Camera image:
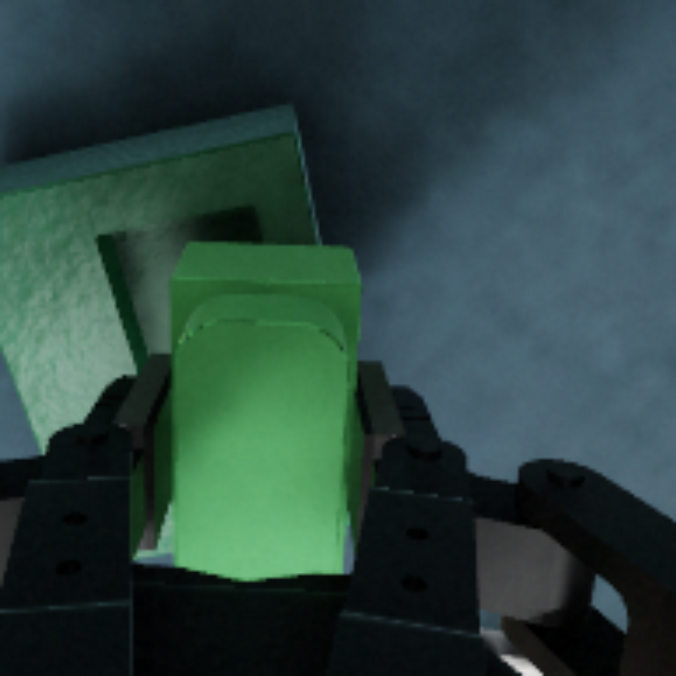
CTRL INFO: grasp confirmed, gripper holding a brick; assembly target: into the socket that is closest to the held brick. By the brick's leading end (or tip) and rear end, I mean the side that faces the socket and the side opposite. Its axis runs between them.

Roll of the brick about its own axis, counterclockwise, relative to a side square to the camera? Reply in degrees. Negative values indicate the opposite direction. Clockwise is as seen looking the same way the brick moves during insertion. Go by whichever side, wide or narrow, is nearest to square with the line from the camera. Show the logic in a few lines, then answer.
Across its leading end, its midline runs from (187, 391) to (343, 397)
Square to the camera, that would run from (187, 388) to (343, 400)
So it's rolled about 2° counterclockwise
Answer: 2
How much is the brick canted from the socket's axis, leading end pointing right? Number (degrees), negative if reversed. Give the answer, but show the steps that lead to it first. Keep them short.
Leading end at (265, 394)
30 mm back along its center line: (259, 473)
If it were straight, that would be at (262, 483)
The difference has a component of 3.9 px left
At about 5.9 px/mm, that's 3.9 / 5.9 = 0.7 mm
Its rear end leans asin(0.7 / 30) = 1° that way, so its leading end points right
Answer: 1
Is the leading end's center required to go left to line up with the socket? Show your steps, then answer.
Leading end at (265, 394), socket at (211, 358)
Gap along the axis ≈ 18.9 mm
Pushed straight in, it lands at (266, 352)
Its miss has a component of 54.7 px right
Scale that way ≈ 4.41 px/mm
Offset = 54.7 / 4.41 = 12.4 mm
Answer: Yes
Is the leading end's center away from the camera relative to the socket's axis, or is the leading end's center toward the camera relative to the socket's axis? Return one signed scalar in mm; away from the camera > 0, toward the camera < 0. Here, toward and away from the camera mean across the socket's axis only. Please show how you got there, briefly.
Leading end at (265, 394), socket at (211, 358)
Gap along the axis ≈ 18.9 mm
Pushed straight in, it lands at (266, 352)
Its miss has a component of 11.3 px toward the camera
Scale that way ≈ 3.92 px/mm
Offset = 11.3 / 3.92 = 2.9 mm
Answer: -2.9
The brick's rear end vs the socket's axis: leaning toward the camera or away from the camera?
Toward
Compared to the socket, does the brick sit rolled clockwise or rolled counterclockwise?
Clockwise
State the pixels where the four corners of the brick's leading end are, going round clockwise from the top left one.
(186, 241), (353, 247), (334, 530), (188, 523)
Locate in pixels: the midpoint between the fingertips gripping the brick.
(263, 415)
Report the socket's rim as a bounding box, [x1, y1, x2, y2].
[94, 203, 314, 489]
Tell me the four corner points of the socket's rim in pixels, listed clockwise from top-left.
(94, 236), (254, 203), (314, 465), (173, 489)
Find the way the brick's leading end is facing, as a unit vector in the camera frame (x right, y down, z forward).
[0.04, -0.33, 0.94]
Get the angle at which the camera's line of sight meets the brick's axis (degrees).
26°
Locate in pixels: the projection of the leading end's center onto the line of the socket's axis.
(203, 400)
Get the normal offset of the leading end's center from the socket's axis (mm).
12.7 mm
